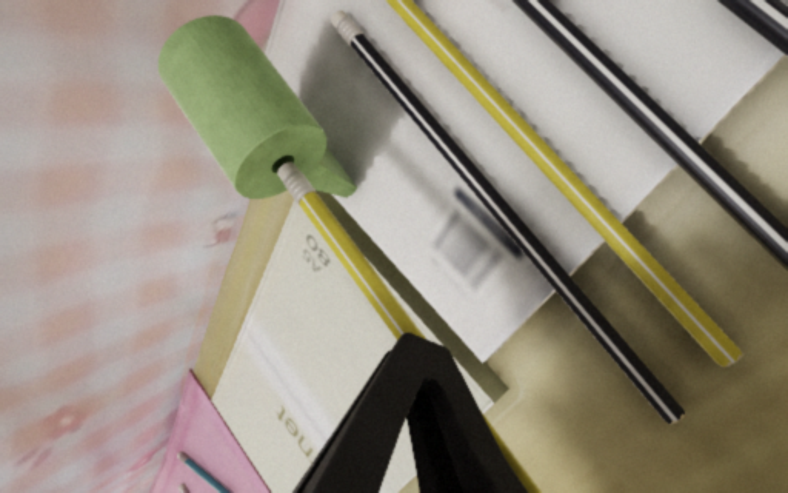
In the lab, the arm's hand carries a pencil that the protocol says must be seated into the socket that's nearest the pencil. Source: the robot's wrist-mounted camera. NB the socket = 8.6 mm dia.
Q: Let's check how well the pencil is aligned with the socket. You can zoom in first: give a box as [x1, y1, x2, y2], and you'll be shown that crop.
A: [230, 100, 390, 260]
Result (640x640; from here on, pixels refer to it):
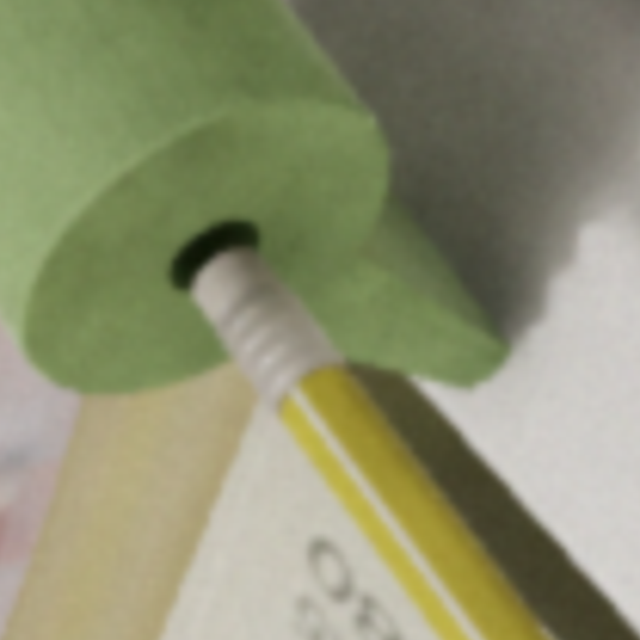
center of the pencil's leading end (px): (224, 272)
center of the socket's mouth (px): (214, 256)
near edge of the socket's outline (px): (198, 233)
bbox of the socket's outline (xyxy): [169, 219, 259, 291]
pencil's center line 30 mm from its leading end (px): (411, 525)
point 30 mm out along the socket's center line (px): (411, 528)

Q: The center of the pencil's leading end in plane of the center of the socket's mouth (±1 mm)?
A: yes
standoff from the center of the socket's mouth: 0 mm
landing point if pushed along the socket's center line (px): (222, 269)
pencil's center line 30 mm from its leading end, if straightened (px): (418, 540)

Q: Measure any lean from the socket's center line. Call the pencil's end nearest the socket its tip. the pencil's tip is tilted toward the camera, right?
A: no

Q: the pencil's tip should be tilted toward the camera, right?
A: yes
